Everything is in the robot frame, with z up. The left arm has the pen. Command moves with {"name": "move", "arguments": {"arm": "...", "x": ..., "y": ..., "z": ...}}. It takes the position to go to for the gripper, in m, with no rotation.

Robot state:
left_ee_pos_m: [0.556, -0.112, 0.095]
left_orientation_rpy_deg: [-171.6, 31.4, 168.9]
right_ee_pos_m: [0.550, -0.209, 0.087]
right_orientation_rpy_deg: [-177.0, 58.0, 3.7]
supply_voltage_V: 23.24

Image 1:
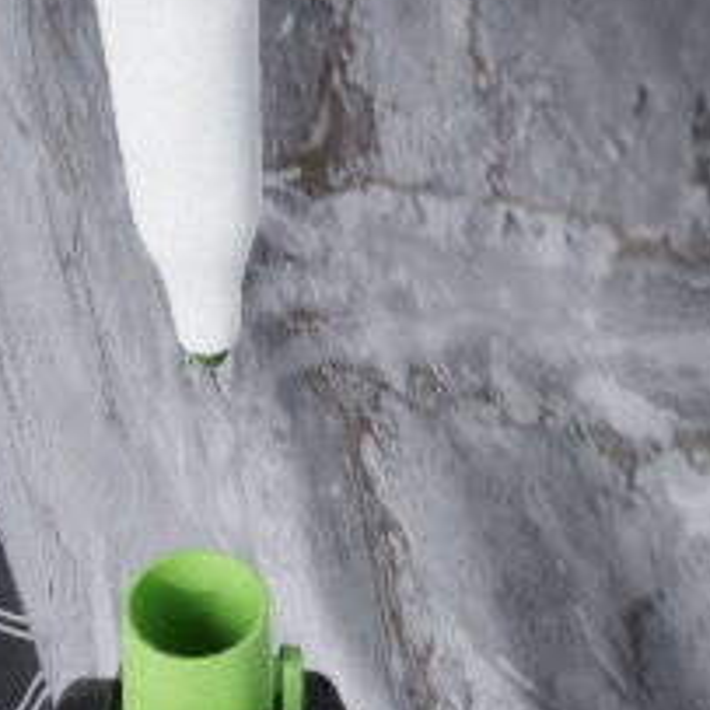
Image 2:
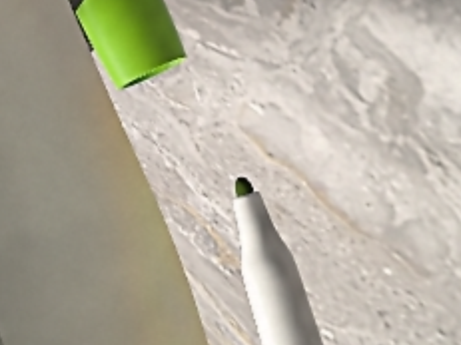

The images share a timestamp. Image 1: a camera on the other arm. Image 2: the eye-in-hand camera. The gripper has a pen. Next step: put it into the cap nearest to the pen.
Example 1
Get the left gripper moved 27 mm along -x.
{"name": "move", "arguments": {"arm": "left", "x": 0.529, "y": -0.112, "z": 0.095}}
